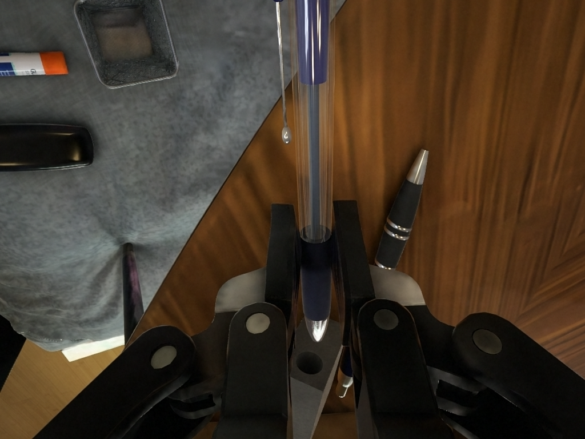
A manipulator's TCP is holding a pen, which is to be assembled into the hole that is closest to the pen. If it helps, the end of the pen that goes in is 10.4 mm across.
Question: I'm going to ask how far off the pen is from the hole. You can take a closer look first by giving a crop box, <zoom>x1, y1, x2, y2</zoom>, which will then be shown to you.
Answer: <zoom>240, 250, 400, 410</zoom>
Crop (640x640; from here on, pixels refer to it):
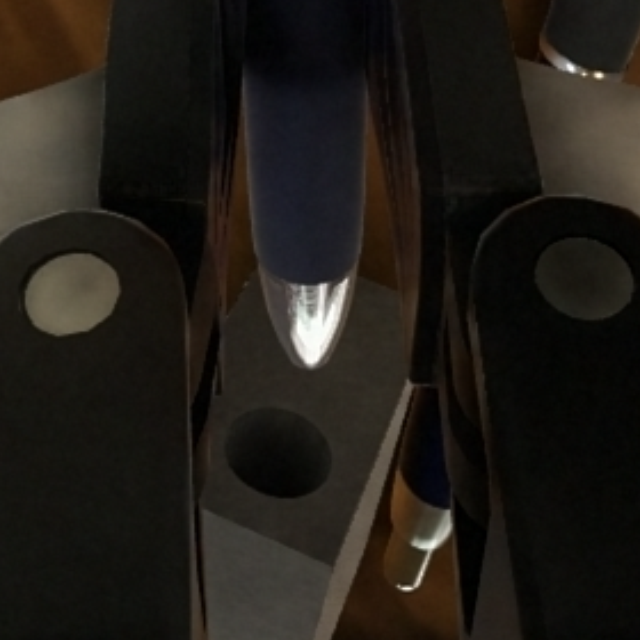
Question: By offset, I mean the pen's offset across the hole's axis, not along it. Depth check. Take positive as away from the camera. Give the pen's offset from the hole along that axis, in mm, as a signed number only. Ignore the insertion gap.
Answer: +3.1
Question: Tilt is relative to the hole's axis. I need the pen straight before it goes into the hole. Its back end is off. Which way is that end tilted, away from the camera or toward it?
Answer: Toward the camera.
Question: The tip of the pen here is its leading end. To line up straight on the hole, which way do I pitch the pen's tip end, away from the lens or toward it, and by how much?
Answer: Toward the lens, 12°
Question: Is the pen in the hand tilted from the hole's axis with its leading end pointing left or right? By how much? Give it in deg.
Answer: Right, 8 degrees
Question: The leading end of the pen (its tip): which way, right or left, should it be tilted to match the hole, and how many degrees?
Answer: Left, 8°
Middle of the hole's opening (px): [278, 451]
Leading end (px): [309, 352]
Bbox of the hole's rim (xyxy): [224, 407, 332, 498]
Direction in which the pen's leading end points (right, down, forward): [0.05, 0.77, 0.63]
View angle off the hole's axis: 41 degrees
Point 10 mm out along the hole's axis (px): [294, 383]
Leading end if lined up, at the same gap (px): [296, 373]
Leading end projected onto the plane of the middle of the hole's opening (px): [290, 429]
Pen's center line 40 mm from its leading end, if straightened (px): [388, 26]
